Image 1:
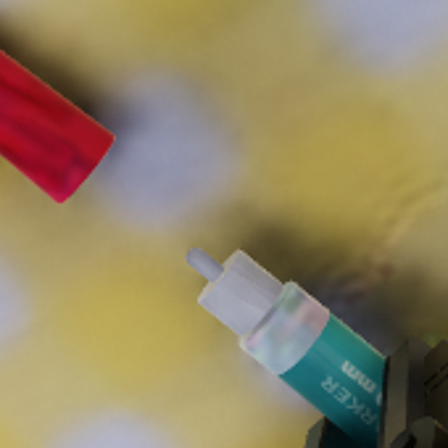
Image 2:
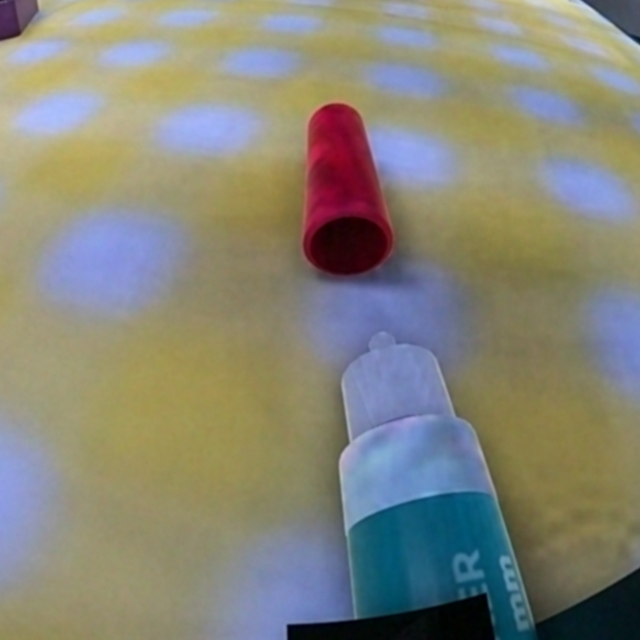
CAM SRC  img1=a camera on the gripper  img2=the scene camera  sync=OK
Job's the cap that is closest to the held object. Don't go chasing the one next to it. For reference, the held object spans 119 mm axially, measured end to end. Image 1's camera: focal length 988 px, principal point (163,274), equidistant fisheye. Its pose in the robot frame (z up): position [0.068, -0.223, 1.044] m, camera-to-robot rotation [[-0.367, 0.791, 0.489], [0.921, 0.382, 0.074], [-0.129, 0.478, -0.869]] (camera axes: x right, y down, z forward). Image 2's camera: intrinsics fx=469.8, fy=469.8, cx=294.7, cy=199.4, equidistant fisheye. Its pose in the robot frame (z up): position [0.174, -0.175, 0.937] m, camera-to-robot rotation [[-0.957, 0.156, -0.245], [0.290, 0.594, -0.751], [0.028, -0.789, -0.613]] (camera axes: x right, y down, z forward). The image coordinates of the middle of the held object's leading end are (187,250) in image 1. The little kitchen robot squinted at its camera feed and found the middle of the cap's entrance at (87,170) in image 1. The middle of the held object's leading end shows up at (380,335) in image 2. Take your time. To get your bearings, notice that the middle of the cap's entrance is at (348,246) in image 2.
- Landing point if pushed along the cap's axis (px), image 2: (364,225)
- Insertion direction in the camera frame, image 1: [-0.77, -0.60, -0.22]

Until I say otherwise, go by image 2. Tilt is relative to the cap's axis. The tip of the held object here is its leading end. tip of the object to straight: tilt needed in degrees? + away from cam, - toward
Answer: -7°

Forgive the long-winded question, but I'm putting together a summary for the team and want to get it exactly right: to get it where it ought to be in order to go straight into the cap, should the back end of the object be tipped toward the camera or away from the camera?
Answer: Away
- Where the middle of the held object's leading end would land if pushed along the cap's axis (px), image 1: (89,172)
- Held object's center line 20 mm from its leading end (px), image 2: (411,463)
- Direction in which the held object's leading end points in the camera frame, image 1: [-0.78, -0.62, -0.08]
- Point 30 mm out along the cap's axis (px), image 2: (363,397)
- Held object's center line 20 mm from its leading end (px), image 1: (271,318)
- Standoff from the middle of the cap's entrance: 22.9 mm

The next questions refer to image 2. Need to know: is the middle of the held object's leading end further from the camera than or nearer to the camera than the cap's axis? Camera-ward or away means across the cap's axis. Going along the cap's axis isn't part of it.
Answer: Nearer
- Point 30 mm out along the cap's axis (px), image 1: (212,269)

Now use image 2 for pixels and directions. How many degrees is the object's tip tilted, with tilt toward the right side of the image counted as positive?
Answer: -5°

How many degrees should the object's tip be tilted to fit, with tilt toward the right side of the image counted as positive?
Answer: 5°
